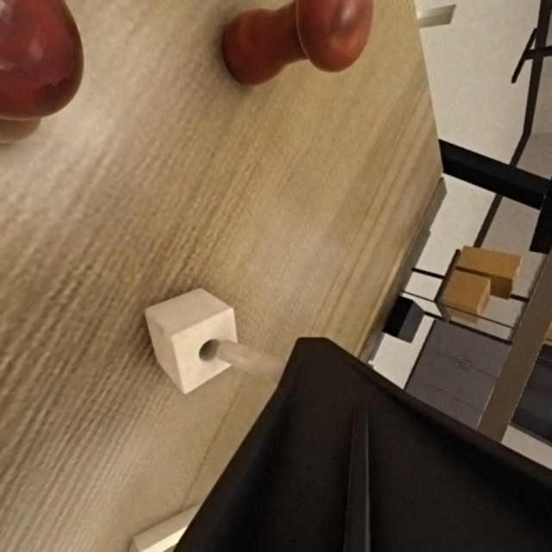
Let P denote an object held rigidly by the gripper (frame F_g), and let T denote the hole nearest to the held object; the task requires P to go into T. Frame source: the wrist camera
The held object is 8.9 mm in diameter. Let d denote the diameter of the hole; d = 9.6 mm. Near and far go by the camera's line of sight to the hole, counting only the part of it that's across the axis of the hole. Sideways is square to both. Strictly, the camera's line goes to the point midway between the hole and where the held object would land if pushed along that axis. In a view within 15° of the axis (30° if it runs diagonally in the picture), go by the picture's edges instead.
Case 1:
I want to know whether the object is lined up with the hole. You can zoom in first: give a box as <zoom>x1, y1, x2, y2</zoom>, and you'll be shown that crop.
<zoom>180, 320, 290, 430</zoom>
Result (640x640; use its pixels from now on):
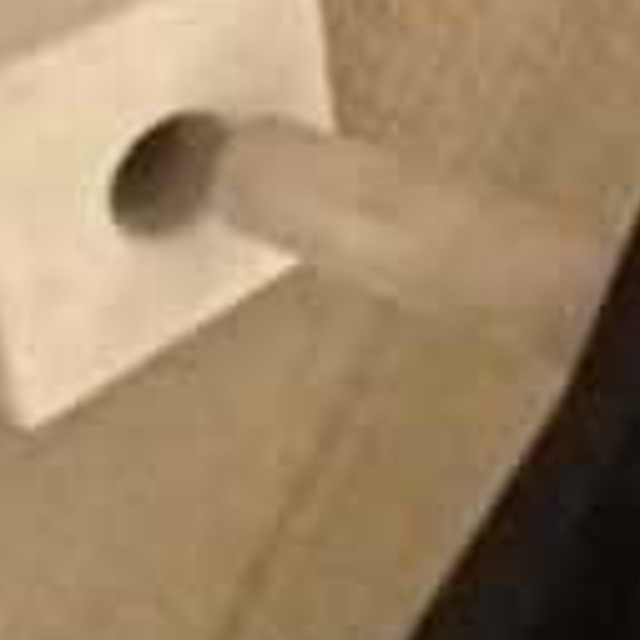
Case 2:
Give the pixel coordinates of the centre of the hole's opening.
(177,179)
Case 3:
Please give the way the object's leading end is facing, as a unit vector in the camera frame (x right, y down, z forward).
[-0.79, -0.10, 0.60]
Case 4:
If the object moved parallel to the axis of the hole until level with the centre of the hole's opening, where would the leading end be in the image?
(244,163)
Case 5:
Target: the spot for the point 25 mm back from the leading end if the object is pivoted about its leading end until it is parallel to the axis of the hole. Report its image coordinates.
(474,354)
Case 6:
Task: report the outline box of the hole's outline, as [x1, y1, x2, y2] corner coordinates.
[113, 114, 237, 244]
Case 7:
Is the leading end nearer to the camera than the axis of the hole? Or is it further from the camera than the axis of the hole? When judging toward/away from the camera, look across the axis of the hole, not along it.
Further
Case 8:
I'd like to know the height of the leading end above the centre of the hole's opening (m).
0.001 m
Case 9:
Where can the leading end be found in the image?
(255,171)
